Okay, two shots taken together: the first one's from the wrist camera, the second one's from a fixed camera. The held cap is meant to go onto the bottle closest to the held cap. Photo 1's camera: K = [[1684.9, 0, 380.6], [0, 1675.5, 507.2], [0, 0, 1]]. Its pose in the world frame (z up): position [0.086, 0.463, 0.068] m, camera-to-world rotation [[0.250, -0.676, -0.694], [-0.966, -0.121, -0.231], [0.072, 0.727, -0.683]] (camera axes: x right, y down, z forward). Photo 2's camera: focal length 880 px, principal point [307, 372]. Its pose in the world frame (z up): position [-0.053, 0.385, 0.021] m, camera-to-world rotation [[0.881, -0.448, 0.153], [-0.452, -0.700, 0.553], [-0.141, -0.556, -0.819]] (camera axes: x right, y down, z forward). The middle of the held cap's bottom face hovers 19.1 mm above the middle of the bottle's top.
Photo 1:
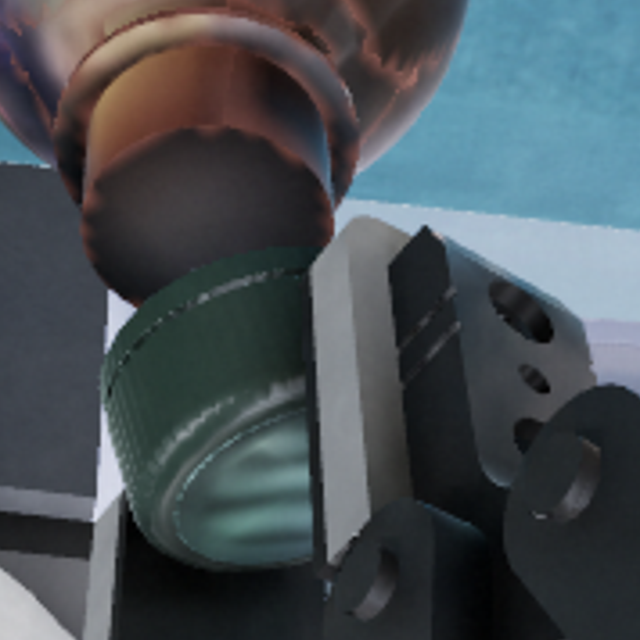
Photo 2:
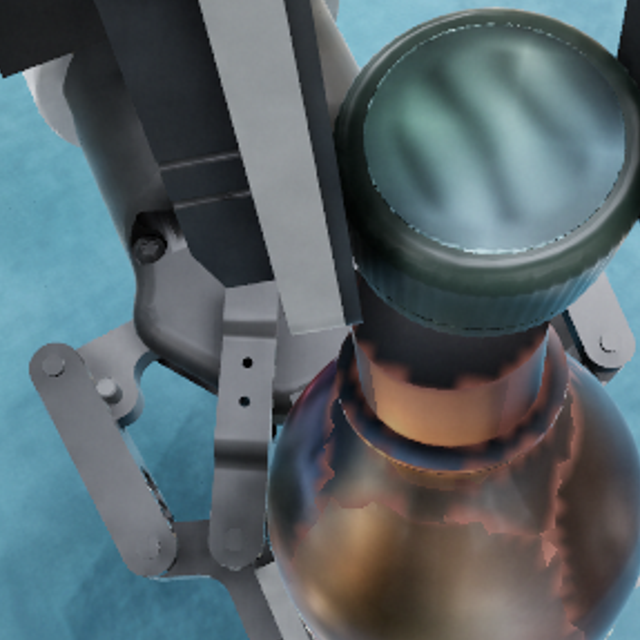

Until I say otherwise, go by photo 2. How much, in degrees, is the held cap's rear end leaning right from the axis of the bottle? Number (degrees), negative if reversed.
4
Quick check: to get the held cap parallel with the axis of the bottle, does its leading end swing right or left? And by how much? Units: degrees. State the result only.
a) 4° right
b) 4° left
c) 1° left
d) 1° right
a
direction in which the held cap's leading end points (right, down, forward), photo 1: [-0.33, -0.80, 0.50]
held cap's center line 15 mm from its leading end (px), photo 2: [491, 138]
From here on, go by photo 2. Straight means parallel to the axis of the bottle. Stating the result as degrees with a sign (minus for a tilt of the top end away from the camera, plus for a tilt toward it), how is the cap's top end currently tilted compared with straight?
+18°
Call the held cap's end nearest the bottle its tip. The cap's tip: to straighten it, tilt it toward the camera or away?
Toward, by 18°.
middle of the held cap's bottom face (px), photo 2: [476, 211]
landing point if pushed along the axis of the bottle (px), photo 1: [247, 226]
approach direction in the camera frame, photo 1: [-0.07, -0.73, 0.68]
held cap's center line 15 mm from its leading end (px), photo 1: [300, 481]
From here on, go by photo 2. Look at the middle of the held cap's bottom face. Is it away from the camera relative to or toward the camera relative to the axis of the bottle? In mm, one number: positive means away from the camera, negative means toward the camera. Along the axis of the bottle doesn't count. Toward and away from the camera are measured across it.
-2
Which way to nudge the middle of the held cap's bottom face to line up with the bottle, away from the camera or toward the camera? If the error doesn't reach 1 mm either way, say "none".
away
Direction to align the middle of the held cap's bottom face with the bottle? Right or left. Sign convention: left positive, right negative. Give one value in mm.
3
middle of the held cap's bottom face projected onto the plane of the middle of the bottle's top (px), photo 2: [474, 319]
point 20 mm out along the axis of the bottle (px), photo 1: [209, 365]
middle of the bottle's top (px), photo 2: [448, 305]
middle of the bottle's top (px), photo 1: [208, 231]
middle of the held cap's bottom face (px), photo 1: [250, 352]
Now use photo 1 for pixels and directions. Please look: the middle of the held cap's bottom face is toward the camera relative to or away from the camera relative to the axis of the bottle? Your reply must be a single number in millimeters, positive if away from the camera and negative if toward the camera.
-1
